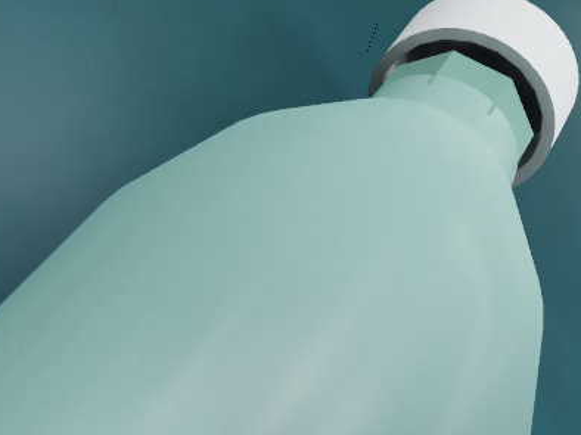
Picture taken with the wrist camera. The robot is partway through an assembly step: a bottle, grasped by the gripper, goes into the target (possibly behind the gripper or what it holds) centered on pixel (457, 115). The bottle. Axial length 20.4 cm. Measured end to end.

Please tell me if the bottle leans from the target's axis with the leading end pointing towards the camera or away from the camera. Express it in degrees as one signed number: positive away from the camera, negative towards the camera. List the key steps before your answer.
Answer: Leading end at (452, 123)
50 mm back along its center line: (324, 309)
If it were straight, that would be at (327, 316)
The difference has a component of 4.4 px towards the camera
At about 5.33 px/mm, that's 4.4 / 5.33 = 0.8 mm
Its tail end leans asin(0.8 / 50) = 1° that way, so its leading end points away from the camera
Answer: 1
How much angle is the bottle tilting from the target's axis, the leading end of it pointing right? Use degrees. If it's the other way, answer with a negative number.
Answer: 1
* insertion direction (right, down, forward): [0.50, -0.59, 0.64]
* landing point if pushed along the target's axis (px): (459, 113)
